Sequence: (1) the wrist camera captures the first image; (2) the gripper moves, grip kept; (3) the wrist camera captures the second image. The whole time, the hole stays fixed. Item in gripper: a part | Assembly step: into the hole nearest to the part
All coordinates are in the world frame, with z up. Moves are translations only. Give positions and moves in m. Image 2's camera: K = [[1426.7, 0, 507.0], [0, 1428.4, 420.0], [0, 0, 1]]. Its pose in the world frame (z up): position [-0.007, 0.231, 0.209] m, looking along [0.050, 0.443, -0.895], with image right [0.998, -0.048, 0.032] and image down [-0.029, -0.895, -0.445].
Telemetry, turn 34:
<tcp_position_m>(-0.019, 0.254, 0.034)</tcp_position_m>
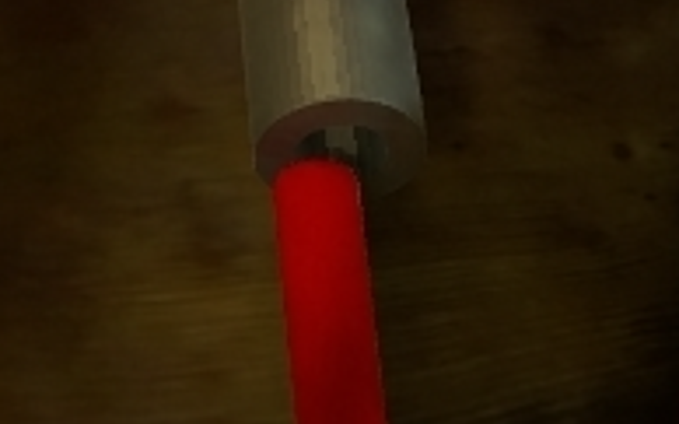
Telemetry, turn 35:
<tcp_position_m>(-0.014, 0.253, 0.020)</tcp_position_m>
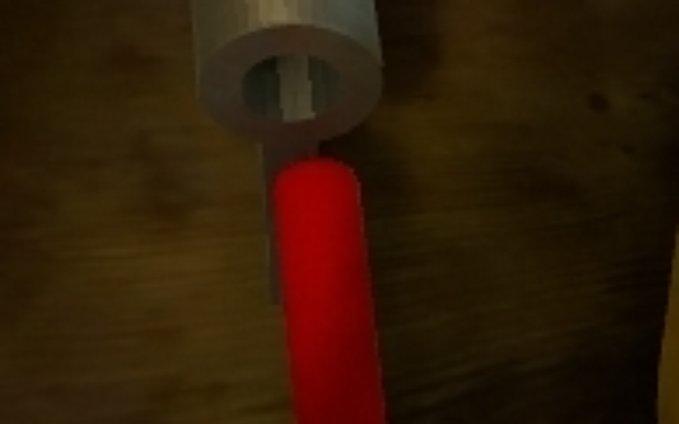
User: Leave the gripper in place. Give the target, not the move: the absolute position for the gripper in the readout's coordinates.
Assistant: (-0.014, 0.253, 0.020)
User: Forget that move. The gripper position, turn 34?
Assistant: (-0.019, 0.254, 0.034)
